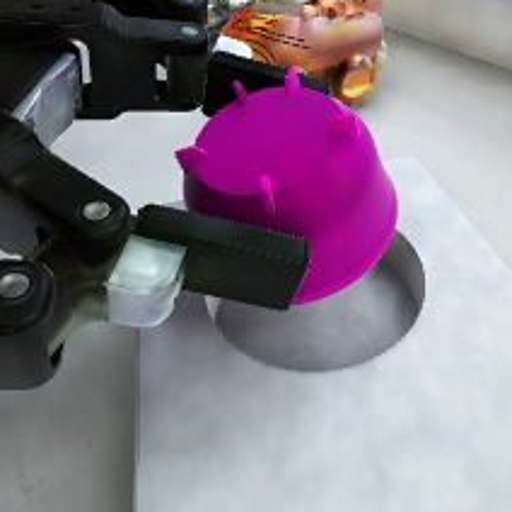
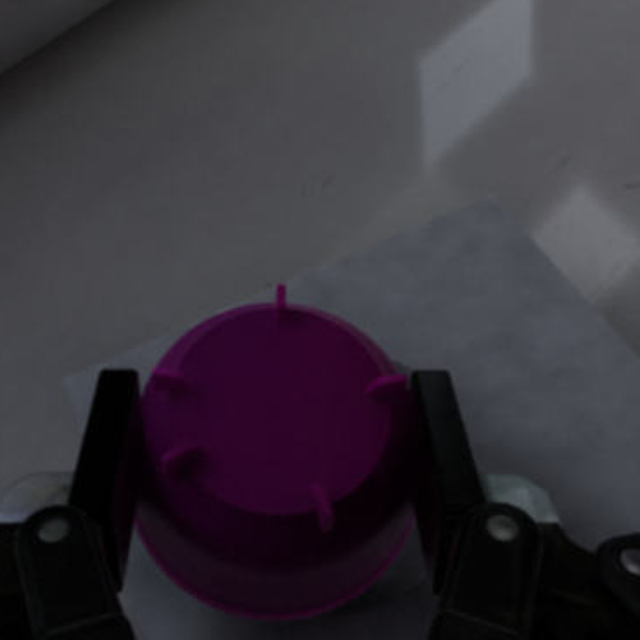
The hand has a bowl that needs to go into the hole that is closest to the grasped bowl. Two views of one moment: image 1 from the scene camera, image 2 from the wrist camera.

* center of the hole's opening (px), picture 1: x=315, y=272
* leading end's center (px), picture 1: x=296, y=214
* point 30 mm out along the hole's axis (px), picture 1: x=312, y=190
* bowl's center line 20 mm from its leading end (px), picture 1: x=279, y=167
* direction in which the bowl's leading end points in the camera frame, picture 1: [0.19, 0.70, 0.69]
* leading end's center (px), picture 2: x=273, y=468
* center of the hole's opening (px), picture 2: x=327, y=469
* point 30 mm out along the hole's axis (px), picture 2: x=307, y=393
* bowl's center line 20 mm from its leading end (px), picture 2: x=276, y=430
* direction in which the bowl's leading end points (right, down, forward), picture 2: [-0.03, 0.54, 0.84]
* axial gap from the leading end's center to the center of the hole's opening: 14 mm
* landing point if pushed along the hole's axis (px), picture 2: x=284, y=500
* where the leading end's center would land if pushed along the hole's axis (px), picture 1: x=298, y=248
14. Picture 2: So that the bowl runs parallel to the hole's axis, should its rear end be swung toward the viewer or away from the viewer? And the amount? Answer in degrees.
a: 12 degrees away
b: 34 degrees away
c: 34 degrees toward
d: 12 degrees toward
a
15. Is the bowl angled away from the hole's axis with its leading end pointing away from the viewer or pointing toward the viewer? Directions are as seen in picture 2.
away
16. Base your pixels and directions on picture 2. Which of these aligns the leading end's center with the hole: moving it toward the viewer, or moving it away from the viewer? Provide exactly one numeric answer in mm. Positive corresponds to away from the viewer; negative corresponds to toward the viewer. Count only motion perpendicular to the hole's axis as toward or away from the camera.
4
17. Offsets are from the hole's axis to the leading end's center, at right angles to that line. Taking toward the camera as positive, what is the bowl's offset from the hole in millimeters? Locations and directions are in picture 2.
4 mm
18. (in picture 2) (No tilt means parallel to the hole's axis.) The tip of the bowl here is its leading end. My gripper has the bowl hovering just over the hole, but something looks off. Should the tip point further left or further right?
Further right.
